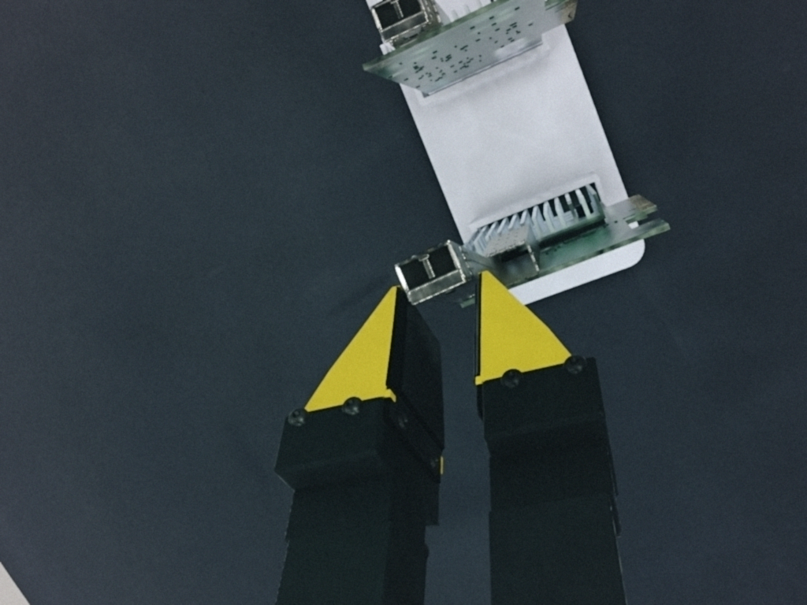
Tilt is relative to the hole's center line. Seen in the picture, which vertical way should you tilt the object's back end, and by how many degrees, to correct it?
Down, 13.3°
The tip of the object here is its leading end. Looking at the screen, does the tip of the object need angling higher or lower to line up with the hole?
Higher
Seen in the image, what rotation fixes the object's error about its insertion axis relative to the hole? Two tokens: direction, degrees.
clockwise 2.7
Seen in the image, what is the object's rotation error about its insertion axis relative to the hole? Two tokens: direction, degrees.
anticlockwise 2.7
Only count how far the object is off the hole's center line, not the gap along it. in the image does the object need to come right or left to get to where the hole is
right
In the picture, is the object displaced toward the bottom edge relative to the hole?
Yes
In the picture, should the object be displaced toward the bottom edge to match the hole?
No
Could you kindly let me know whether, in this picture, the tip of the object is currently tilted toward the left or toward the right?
The tip is tilted toward the right.
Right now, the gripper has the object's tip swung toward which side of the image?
Right
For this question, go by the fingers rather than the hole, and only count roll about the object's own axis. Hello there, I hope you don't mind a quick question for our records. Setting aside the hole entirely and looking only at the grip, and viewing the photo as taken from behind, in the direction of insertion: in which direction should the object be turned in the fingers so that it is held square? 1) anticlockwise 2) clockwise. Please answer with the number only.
2
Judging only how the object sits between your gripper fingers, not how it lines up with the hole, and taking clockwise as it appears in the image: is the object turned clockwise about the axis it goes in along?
No
